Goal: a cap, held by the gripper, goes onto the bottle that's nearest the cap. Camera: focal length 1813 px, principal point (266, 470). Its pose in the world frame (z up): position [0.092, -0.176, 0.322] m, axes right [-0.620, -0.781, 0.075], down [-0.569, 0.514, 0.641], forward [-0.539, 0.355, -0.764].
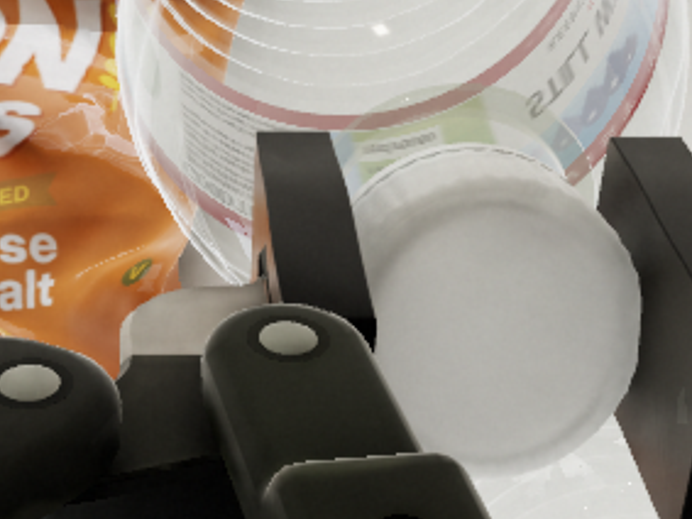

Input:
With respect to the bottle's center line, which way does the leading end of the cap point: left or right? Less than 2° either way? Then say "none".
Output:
Left

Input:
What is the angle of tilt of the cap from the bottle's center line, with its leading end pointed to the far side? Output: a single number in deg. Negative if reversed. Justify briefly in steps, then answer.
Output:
Leading end at (463, 293)
10 mm back along its center line: (482, 322)
If it were straight, that would be at (481, 356)
The difference has a component of 28.5 px to the near side
At about 8.91 px/mm, that's 28.5 / 8.91 = 3.2 mm
Its tail end leans asin(3.2 / 10) = 19° that way, so its leading end points to the far side
Answer: 19

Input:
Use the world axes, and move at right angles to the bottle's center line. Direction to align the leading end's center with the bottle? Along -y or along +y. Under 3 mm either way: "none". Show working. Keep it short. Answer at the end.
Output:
Move right ≈ 0.4 mm, along [-0.37, -0.93, 0.00]
Move to the far side ≈ 0.1 mm, along [-0.93, 0.37, 0.00]
y: 0.4 × -0.93 + 0.1 × 0.37 = -0.3 mm
Answer: none

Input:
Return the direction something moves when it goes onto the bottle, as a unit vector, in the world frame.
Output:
[0.00, 0.00, -1.00]

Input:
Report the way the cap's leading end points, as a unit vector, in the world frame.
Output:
[-0.27, 0.20, -0.94]

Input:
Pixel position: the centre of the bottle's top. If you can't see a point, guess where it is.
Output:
(449, 226)

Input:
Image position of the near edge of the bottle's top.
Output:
(413, 97)

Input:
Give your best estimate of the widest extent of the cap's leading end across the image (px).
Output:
302

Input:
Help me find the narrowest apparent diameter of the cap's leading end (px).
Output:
286

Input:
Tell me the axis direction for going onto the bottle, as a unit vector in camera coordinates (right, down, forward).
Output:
[-0.08, -0.64, 0.76]

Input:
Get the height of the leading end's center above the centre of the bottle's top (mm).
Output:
11.7

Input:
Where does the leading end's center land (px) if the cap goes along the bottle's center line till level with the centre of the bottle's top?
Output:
(444, 226)
